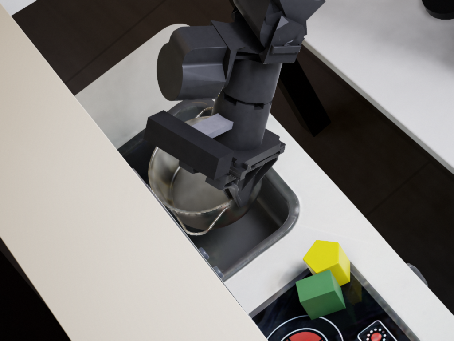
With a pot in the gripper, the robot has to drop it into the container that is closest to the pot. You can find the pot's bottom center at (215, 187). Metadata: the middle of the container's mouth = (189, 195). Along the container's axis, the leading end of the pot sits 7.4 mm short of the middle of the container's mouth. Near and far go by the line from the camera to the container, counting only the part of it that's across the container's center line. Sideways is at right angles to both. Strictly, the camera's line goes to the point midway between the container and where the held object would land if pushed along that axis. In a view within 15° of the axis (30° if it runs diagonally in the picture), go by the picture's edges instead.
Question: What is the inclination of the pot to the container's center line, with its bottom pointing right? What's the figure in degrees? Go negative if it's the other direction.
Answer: -2

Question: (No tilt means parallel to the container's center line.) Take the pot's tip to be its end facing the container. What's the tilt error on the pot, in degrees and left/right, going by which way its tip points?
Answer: 2° left

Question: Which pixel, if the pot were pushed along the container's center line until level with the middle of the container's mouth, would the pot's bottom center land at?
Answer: (217, 190)

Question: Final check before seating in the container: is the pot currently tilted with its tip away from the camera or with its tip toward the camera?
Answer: It is tilted with its tip 6° away from the camera.

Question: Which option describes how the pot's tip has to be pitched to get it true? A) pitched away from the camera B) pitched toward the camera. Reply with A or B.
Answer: B

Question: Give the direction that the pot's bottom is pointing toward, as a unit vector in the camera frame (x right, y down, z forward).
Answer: [0.28, 0.49, 0.83]

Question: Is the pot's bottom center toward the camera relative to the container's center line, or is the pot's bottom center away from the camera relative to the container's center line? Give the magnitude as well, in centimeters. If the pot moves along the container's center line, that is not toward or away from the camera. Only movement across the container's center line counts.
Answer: toward, 1.80 cm

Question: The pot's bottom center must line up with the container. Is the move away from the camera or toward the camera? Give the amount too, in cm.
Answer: away, 1.80 cm
